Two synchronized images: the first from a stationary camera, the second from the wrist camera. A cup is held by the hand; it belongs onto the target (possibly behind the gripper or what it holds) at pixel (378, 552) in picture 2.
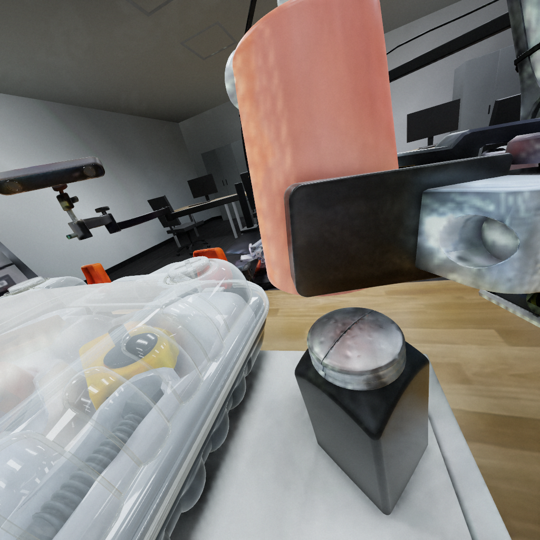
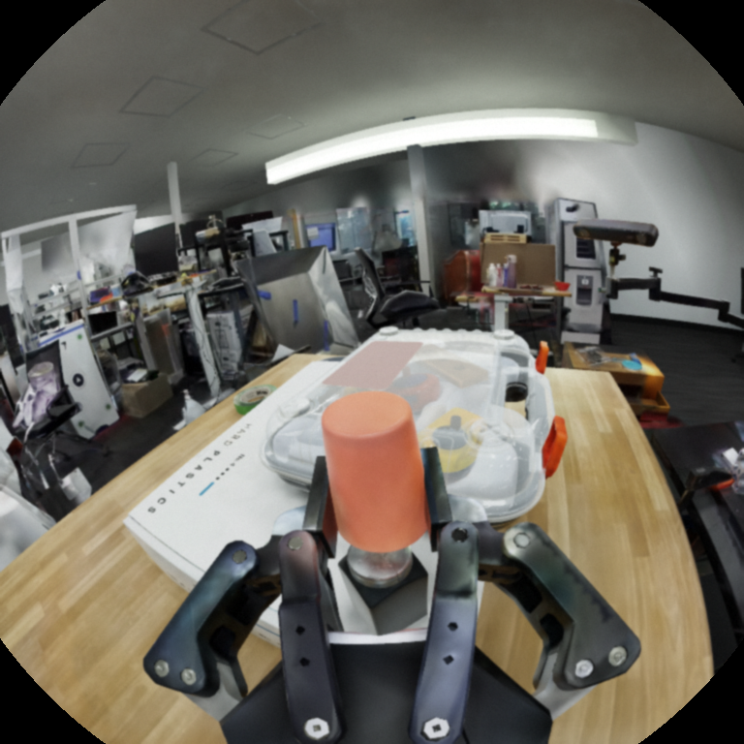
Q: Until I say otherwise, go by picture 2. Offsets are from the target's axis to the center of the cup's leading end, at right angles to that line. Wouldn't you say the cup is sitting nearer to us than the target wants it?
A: No
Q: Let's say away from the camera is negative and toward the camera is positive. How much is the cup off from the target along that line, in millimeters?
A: -2.7 mm
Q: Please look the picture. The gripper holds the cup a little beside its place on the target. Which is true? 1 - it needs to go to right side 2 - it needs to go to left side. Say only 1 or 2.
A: 2
